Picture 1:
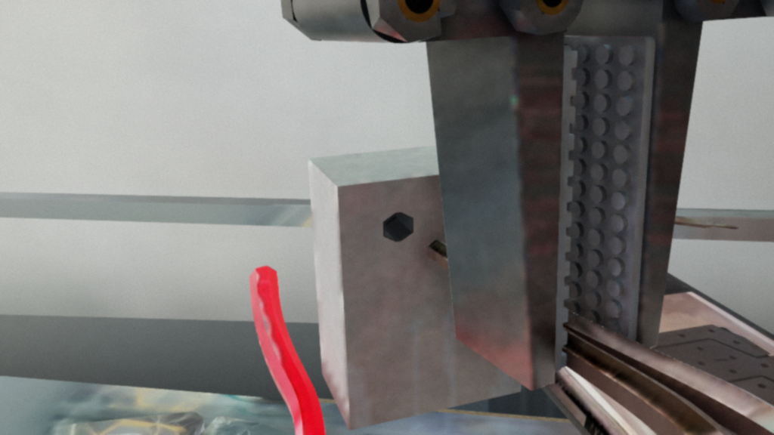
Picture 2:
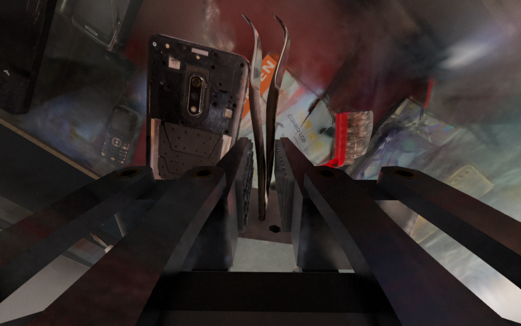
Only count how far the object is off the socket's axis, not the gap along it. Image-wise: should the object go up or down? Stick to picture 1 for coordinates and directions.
Up
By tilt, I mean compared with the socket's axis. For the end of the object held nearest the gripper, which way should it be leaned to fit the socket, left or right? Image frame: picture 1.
left
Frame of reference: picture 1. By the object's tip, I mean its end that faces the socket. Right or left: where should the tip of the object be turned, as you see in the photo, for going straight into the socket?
right
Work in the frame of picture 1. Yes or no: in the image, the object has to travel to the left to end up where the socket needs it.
Yes
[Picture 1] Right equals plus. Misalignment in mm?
9.2 mm
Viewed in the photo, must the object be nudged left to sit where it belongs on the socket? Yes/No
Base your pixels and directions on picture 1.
Yes
